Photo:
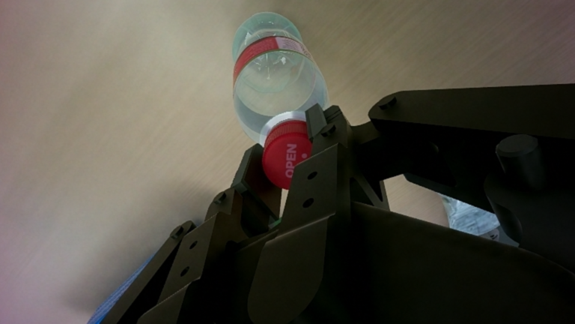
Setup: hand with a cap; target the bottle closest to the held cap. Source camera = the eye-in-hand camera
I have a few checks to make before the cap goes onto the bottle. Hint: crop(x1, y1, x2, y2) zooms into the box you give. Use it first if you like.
crop(240, 60, 360, 180)
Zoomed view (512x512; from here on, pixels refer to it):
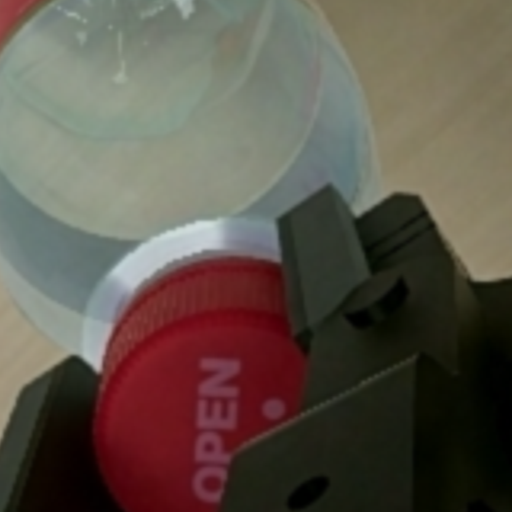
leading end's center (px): (233, 381)
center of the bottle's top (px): (219, 340)
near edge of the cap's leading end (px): (204, 258)
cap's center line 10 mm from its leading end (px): (234, 422)
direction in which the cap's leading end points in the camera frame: [0.02, -0.46, 0.89]
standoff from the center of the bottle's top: 10.1 mm
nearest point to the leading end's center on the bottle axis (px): (233, 393)
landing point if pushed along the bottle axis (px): (219, 328)
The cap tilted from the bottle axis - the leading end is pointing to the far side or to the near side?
far side
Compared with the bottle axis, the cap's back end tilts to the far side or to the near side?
near side
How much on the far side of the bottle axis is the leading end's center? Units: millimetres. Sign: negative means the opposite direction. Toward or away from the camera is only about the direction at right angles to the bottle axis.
-1.6
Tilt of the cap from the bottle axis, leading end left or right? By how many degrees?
6° right
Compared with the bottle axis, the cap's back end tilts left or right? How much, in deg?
6° left
